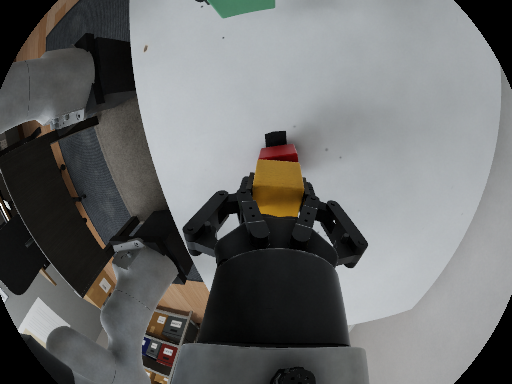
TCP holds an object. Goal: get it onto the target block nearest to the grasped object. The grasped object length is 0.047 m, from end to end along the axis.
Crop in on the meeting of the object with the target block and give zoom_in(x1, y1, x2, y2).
zoom_in(210, 130, 310, 230)
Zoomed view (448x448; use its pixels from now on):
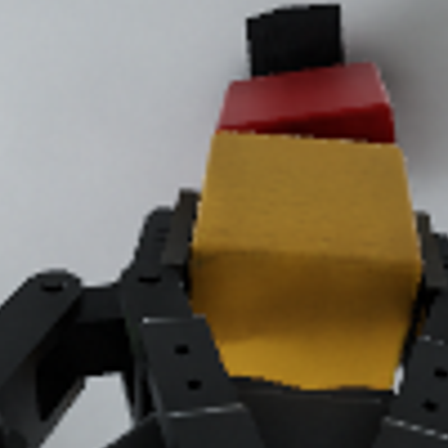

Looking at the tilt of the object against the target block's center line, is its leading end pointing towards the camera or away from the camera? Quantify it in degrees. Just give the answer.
Towards, 11°

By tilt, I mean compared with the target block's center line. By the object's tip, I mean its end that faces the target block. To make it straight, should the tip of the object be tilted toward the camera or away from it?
The tip should be tilted 11° away from the camera.

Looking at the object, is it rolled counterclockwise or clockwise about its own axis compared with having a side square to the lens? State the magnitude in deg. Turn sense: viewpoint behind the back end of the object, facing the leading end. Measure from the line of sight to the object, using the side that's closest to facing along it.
Clockwise, 4°

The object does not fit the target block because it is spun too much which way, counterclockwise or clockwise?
clockwise

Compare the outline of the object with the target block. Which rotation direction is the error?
Clockwise
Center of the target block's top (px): [315, 201]
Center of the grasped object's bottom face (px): [300, 212]
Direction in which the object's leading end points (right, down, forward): [0.10, -0.65, 0.76]

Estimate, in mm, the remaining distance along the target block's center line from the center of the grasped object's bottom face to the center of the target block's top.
Hard to tell at this size: probably 0 to 13 mm. A closer look would help.
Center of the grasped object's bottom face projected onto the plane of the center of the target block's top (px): [300, 202]
